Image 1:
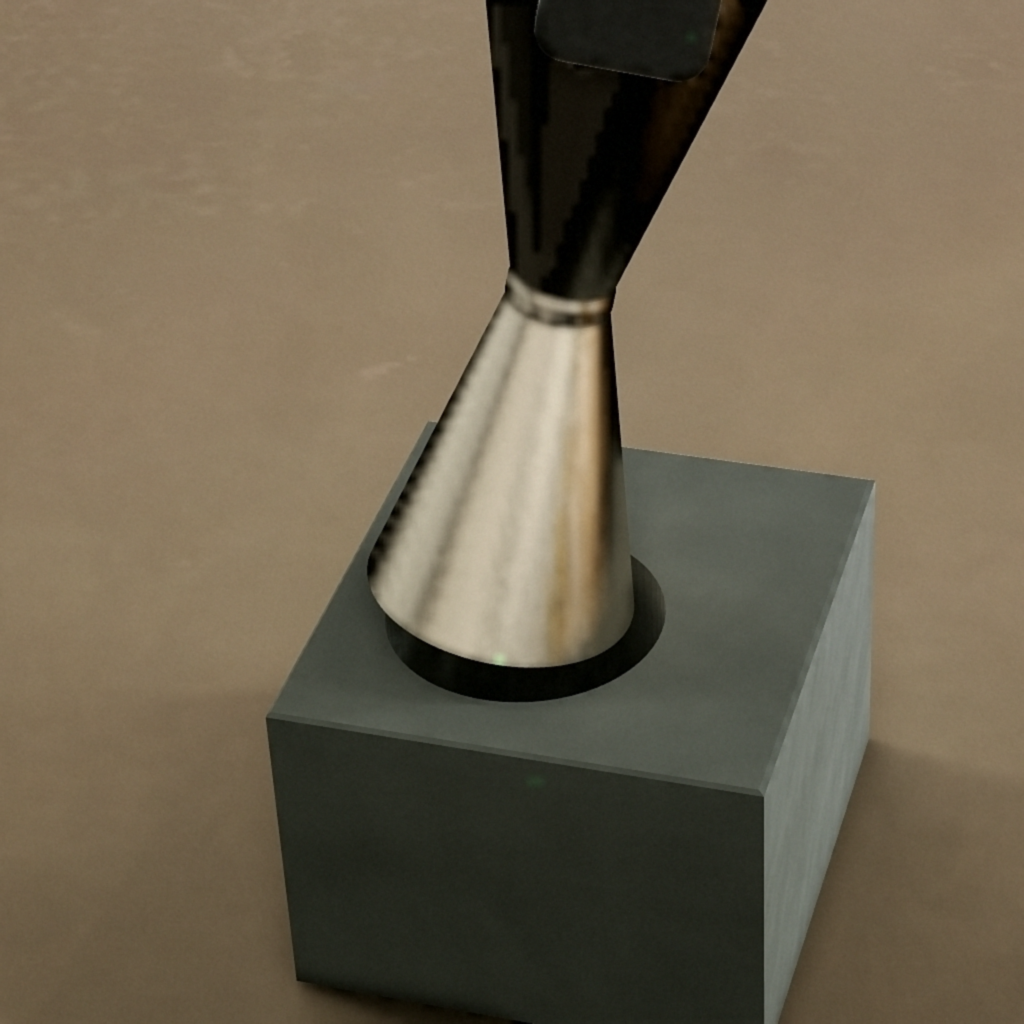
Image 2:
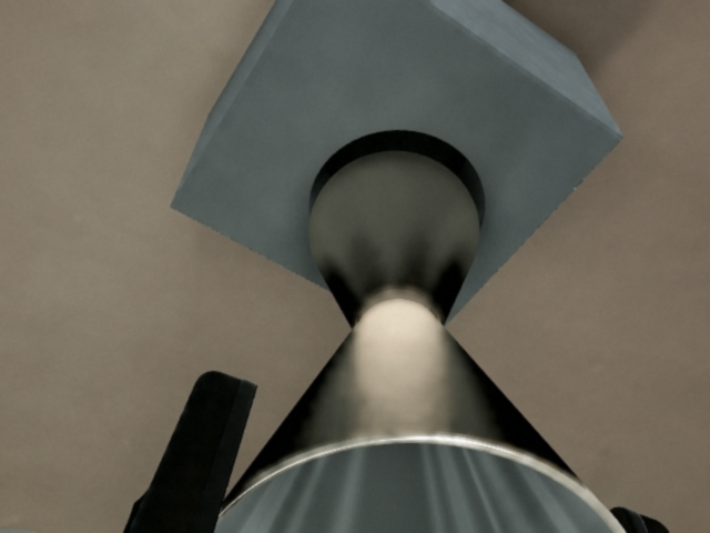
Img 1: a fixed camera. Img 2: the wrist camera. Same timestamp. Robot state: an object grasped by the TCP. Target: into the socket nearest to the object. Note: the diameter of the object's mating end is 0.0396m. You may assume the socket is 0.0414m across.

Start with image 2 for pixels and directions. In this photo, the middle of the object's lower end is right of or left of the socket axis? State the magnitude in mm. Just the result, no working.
left, 0.9 mm
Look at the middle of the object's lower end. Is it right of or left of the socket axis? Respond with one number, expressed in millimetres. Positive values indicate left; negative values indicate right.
0.9
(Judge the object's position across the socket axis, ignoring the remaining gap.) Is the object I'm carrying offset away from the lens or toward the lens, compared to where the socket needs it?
It's offset away from the lens.
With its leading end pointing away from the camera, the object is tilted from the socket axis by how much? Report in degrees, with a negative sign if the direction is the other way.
12.9
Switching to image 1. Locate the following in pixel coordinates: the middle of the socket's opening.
(525, 612)
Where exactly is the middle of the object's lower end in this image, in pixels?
(500, 589)
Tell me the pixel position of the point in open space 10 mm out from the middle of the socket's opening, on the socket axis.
(522, 558)
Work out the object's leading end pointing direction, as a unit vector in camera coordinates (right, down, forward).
[-0.17, 0.84, 0.52]
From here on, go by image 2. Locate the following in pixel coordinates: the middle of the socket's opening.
(396, 210)
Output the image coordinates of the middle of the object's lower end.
(393, 233)
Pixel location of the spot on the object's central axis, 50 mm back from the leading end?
(397, 331)
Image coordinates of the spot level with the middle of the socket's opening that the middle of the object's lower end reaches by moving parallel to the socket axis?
(393, 222)
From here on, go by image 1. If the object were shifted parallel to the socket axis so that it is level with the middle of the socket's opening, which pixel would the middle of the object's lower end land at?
(501, 614)
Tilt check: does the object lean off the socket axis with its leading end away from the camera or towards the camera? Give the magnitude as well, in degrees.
towards, 3.8°
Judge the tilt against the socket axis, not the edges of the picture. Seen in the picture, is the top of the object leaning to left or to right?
right
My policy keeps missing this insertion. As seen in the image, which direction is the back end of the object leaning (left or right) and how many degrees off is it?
Right, 12.4 degrees
